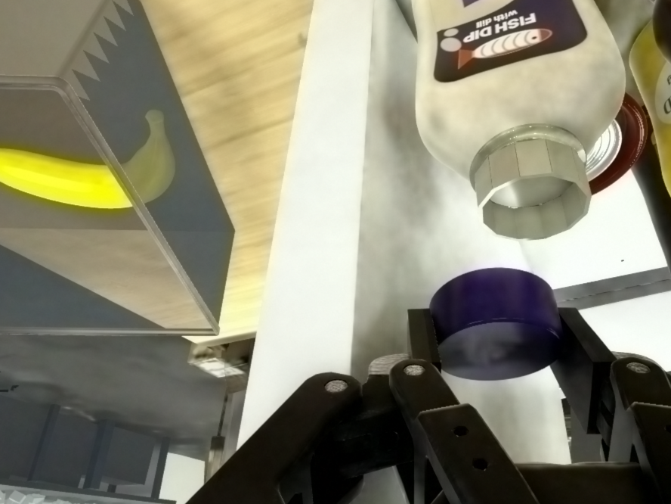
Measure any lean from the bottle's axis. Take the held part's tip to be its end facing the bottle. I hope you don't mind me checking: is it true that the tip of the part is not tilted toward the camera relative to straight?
Yes

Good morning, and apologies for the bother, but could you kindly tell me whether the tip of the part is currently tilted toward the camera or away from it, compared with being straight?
Away

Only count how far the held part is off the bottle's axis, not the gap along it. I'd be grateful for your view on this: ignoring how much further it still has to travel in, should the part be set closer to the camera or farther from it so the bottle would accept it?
closer

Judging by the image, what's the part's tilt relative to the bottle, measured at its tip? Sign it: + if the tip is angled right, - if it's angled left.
-2.3°

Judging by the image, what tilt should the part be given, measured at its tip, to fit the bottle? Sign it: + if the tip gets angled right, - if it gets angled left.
2.3°

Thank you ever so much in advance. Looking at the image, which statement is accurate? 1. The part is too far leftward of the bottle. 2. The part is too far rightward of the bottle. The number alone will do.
1

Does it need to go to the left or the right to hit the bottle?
right

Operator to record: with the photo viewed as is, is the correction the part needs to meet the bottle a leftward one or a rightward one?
Rightward
